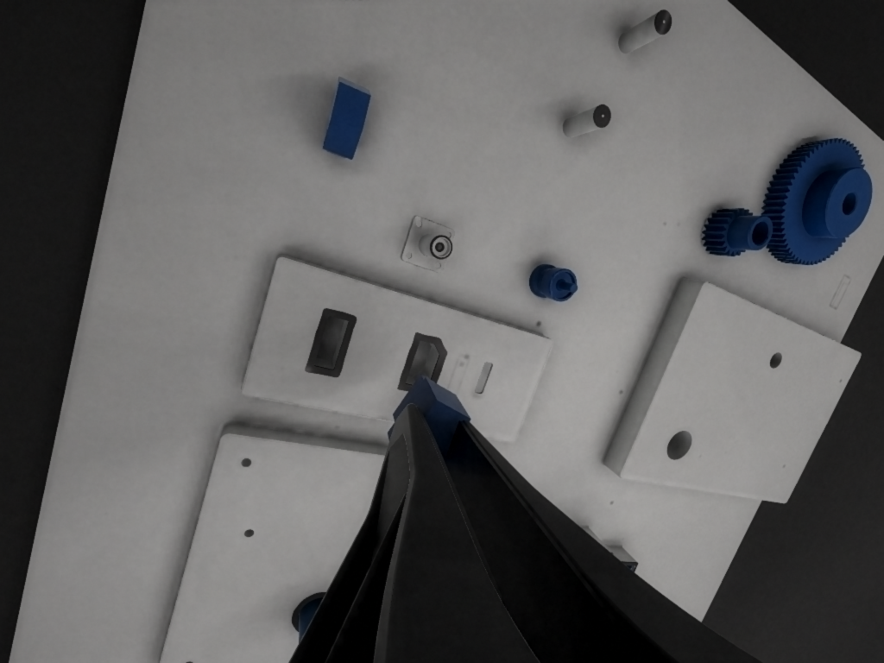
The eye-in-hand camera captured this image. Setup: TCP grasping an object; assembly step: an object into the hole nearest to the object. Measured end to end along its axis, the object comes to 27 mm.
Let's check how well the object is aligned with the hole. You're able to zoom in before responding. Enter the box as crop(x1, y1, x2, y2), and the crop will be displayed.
crop(340, 330, 480, 470)
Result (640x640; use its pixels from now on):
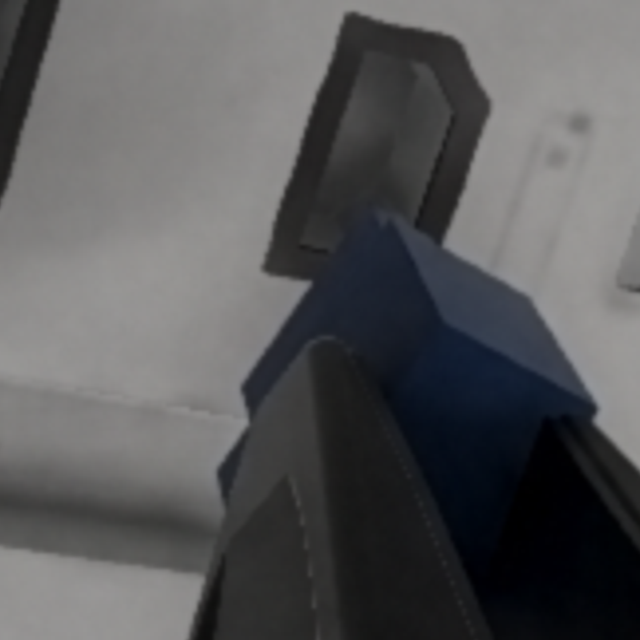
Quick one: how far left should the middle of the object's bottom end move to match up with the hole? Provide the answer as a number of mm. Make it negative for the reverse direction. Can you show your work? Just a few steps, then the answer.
Leading end at (347, 318), hole at (384, 162)
Gap along the axis ≈ 23.3 mm
Pushed straight in, it lands at (276, 210)
Its miss has a component of 109.4 px left
Scale that way ≈ 11.35 px/mm
Offset = 109.4 / 11.35 = 9.6 mm
Final answer: -9.6
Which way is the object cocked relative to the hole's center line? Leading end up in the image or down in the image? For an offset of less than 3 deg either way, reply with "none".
none
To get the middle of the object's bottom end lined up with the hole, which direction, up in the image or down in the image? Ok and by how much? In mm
3.2 mm up
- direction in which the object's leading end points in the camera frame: [-0.23, -0.26, 0.94]
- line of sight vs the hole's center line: 25 deg
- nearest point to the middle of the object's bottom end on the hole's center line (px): (470, 261)
